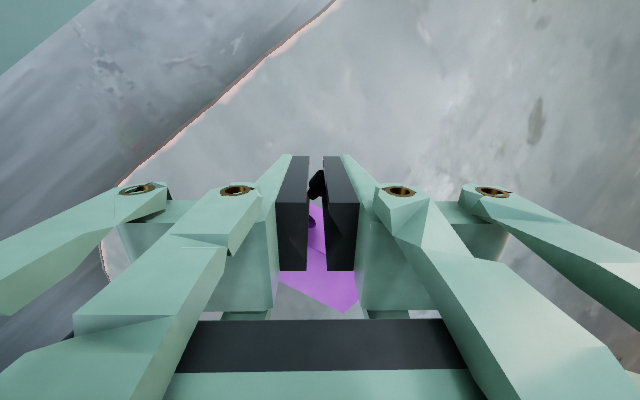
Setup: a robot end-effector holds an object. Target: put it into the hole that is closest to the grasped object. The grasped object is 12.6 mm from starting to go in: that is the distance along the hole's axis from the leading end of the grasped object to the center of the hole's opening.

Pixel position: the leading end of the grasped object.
[311, 195]
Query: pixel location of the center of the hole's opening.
[306, 220]
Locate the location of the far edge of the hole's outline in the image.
[309, 215]
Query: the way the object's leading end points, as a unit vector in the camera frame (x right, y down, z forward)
[-0.49, 0.50, 0.71]
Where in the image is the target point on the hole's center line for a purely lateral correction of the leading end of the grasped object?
[319, 201]
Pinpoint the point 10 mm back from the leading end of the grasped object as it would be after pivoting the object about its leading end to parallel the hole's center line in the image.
[321, 179]
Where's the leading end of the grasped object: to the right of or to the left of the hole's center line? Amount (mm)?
Left, 5 mm
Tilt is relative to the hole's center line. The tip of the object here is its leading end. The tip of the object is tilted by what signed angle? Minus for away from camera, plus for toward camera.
-18.6°
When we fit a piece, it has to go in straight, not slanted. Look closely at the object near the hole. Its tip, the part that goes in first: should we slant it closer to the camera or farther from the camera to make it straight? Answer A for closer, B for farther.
A
